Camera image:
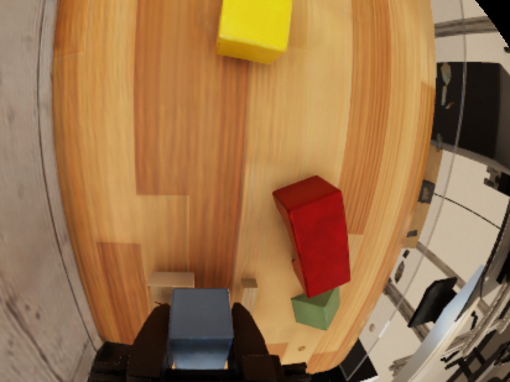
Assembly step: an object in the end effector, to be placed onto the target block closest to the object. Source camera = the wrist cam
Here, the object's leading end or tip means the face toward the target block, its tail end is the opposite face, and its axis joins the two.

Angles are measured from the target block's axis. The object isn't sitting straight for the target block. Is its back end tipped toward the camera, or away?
Away

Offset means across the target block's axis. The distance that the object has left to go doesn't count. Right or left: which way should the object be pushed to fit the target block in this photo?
It should be pushed to the left.

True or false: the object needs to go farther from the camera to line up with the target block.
True
